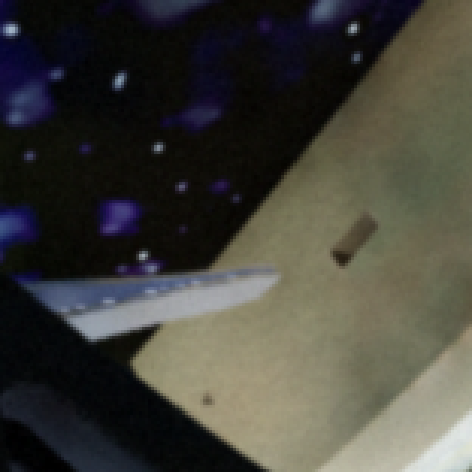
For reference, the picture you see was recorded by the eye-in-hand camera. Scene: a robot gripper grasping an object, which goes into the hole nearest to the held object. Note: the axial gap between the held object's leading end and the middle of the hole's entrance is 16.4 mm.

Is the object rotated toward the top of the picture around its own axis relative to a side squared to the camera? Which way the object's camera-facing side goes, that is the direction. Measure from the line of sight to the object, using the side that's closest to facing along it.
yes
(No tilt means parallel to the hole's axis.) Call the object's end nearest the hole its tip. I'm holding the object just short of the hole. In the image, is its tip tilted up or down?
Up
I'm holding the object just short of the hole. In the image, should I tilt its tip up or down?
Down
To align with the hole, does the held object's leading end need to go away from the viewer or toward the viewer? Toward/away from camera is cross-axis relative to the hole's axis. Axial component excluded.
toward
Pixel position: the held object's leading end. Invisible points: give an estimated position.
[266, 281]
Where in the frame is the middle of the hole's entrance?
[354, 239]
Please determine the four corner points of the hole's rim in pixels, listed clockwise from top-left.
[366, 209], [380, 226], [341, 269], [328, 252]
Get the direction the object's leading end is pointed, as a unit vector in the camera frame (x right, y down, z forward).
[0.67, 0.06, 0.74]
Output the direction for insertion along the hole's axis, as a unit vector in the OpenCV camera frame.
[0.68, 0.21, 0.71]
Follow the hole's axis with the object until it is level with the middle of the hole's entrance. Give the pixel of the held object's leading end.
[333, 284]
